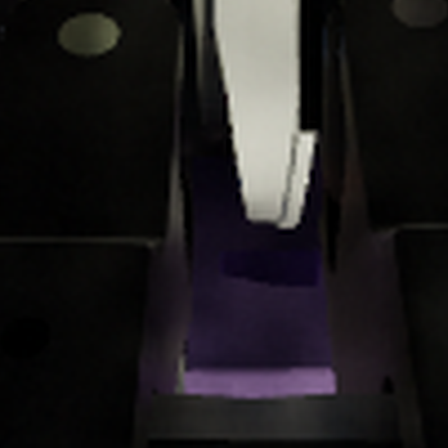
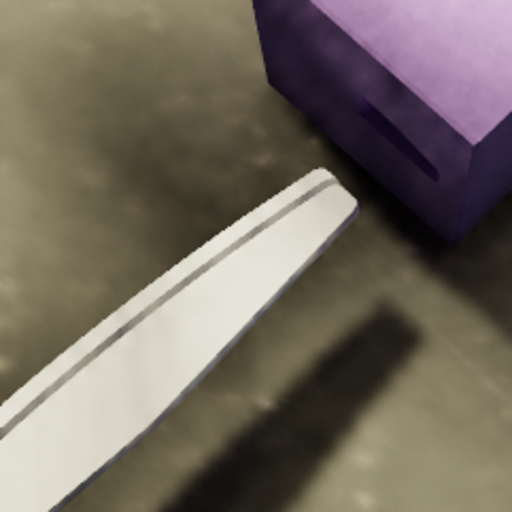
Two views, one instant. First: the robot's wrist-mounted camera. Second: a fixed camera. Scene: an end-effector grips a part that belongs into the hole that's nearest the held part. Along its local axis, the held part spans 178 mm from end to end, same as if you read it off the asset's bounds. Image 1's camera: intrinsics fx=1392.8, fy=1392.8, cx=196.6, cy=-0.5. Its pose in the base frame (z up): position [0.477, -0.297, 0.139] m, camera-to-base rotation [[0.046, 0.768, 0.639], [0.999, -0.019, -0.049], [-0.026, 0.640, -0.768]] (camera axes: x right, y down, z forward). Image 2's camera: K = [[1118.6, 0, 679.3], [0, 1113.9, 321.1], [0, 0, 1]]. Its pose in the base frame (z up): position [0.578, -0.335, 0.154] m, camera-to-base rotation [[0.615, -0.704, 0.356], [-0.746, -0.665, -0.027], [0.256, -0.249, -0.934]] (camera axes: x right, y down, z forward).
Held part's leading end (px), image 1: [272, 218]
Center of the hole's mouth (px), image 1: [269, 267]
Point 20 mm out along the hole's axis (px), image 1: [266, 162]
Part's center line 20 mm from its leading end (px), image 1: [273, 112]
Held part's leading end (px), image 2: [340, 187]
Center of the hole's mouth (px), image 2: [399, 139]
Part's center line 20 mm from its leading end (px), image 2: [212, 297]
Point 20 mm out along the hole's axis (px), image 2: [280, 248]
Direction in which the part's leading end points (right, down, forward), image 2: [0.61, -0.68, 0.41]
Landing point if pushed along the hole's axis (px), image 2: [395, 137]
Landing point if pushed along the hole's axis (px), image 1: [273, 265]
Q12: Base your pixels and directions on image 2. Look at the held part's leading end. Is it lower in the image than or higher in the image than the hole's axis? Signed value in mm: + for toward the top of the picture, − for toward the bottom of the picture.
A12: 0.5
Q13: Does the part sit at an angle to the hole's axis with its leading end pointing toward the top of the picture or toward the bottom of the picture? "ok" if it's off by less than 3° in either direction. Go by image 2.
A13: ok
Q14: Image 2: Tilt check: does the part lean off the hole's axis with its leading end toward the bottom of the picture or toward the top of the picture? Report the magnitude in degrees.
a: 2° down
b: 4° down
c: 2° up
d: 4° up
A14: a
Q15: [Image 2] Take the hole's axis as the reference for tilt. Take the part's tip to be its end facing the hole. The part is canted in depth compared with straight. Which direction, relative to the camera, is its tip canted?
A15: Away from the camera
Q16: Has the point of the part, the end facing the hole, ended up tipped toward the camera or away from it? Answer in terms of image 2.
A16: Away from it
